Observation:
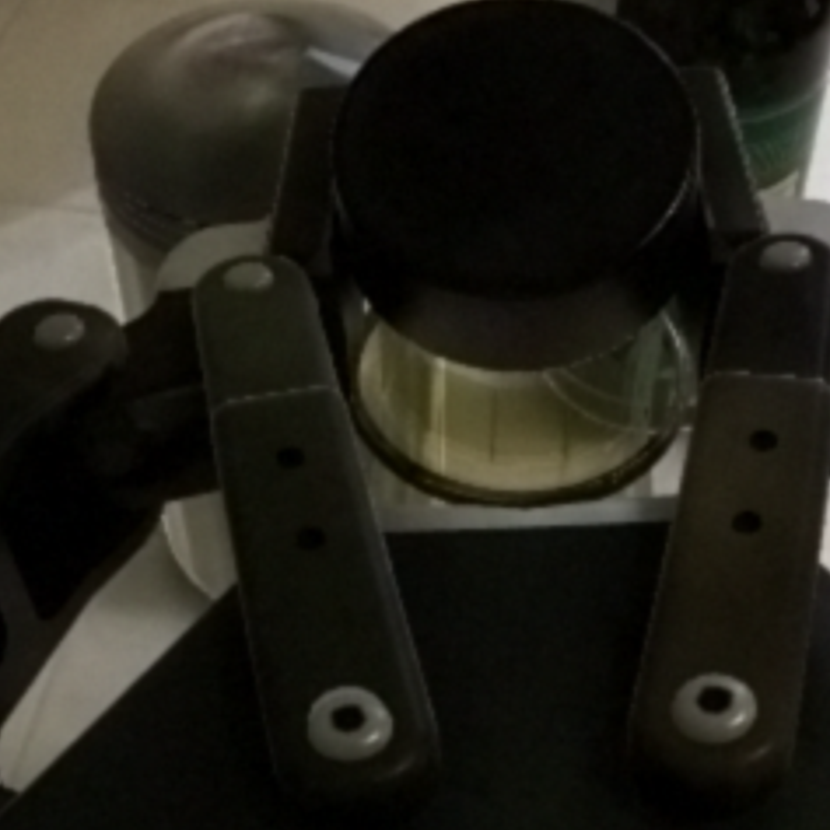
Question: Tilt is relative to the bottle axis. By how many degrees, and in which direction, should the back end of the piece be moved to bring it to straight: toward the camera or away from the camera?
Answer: 15°, away from the camera
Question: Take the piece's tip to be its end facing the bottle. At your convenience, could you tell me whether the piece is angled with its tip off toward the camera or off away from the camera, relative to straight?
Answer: Away
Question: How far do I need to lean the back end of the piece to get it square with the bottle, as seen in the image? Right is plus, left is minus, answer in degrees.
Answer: 3°
